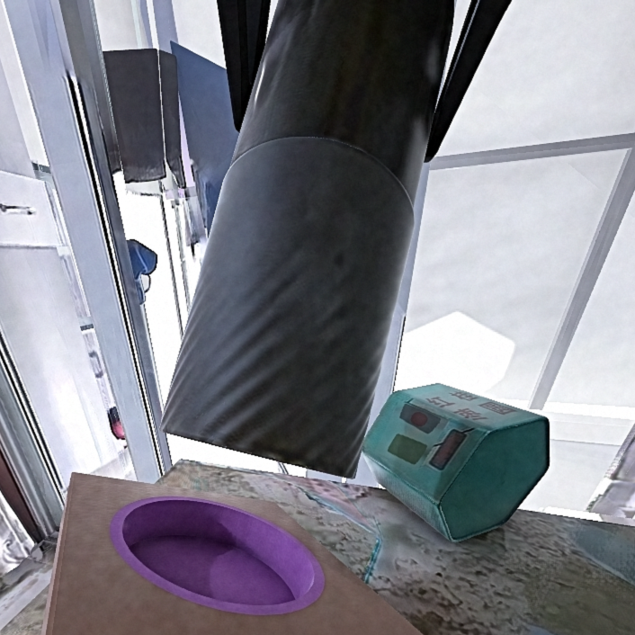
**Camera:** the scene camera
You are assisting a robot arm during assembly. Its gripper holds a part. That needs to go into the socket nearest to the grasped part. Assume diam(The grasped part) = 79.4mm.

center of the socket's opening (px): (222, 540)
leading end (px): (256, 455)
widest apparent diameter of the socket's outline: 198 px
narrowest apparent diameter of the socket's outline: 91 px
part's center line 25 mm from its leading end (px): (271, 396)
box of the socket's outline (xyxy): [122, 500, 314, 605]
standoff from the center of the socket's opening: 38.6 mm
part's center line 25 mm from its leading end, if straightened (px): (275, 396)
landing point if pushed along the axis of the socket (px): (229, 539)

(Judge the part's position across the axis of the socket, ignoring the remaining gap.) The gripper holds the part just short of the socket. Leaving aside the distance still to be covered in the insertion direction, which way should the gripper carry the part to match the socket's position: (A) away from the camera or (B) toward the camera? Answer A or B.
B

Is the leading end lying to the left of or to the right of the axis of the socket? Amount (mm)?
2.5 mm right

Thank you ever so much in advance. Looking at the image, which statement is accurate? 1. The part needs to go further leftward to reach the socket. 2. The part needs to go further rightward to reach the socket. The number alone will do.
1

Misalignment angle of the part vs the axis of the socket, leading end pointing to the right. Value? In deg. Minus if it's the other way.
+4

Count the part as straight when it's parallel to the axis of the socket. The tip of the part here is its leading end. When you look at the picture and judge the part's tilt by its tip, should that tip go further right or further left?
The tip should go further left.

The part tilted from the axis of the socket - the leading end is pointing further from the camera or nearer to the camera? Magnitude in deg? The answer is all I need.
10° nearer
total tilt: 10°
